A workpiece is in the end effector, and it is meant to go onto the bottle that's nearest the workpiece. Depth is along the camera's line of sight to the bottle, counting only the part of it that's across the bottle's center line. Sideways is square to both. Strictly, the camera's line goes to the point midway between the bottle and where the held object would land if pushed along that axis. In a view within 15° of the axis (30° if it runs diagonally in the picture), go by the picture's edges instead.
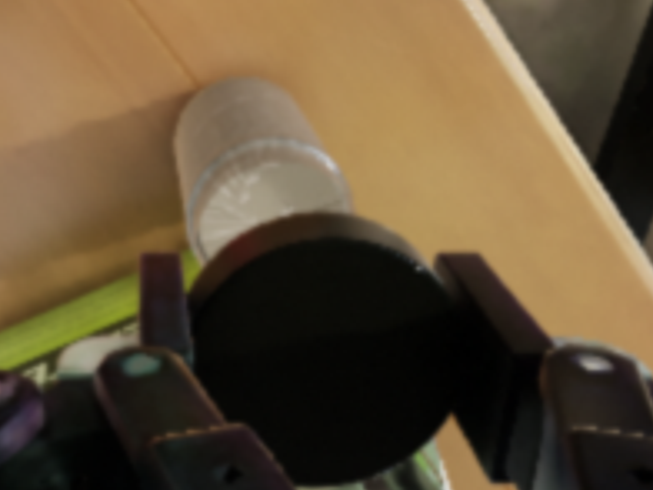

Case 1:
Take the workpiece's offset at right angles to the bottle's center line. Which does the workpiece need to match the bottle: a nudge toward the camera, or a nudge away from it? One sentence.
It needs a nudge away from the camera.
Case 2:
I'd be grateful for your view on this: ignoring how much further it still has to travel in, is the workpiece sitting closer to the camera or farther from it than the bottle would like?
closer
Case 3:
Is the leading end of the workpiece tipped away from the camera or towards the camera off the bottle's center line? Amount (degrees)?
0°
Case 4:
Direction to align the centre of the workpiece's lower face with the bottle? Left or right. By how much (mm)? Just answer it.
right, 0.5 mm
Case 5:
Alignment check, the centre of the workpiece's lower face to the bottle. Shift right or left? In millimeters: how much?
right, 0.5 mm
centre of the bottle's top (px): (271, 223)
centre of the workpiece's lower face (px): (311, 336)
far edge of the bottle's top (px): (294, 285)
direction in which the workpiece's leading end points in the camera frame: [0.01, -0.39, 0.92]
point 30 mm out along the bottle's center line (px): (289, 271)
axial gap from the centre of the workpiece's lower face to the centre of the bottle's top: 83.9 mm
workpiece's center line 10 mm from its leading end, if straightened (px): (321, 365)
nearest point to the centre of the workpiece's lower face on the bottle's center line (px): (336, 395)
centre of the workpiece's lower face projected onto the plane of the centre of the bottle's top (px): (253, 179)
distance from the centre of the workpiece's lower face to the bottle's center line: 12.7 mm
